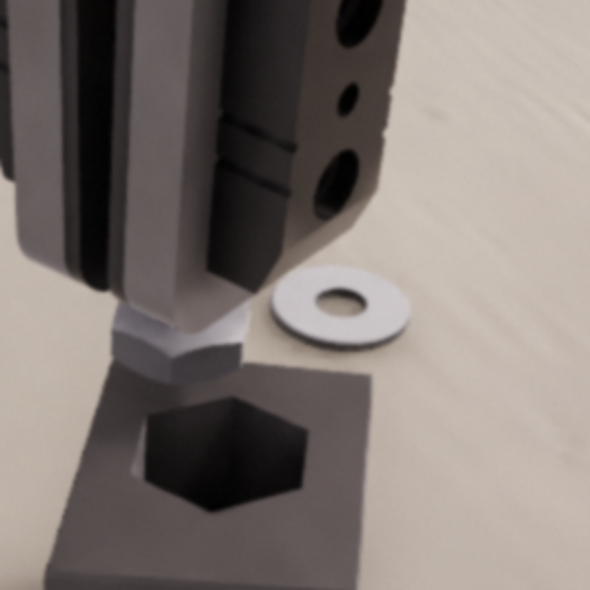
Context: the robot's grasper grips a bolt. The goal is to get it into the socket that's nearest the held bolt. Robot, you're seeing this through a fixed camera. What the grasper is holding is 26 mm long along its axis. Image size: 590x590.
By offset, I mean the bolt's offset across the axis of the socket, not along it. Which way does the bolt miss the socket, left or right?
left
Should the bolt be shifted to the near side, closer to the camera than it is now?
Yes
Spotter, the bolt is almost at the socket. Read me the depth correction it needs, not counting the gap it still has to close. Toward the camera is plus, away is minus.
+6.5 mm
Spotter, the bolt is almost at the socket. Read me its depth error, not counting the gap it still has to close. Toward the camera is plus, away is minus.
-6.5 mm
